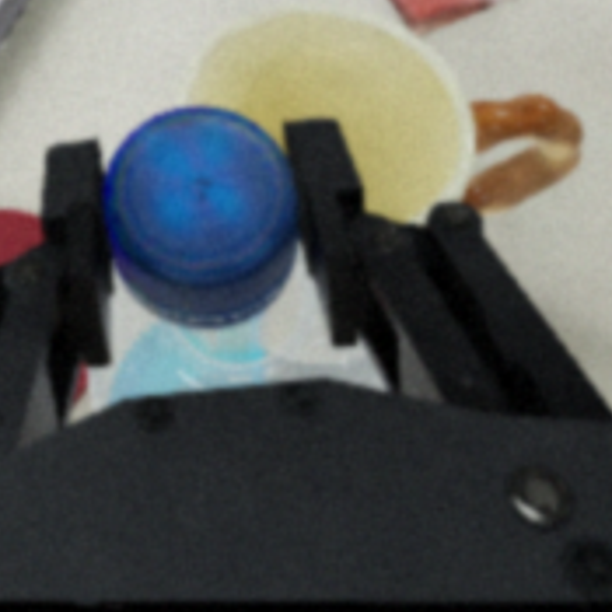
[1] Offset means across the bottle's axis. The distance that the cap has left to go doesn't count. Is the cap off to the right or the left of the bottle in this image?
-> The left
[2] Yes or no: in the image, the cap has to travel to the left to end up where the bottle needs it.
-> No
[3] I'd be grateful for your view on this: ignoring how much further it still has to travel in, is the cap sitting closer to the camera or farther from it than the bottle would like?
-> closer
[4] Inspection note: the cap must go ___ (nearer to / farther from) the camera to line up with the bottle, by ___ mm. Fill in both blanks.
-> Farther from, 7.0 mm
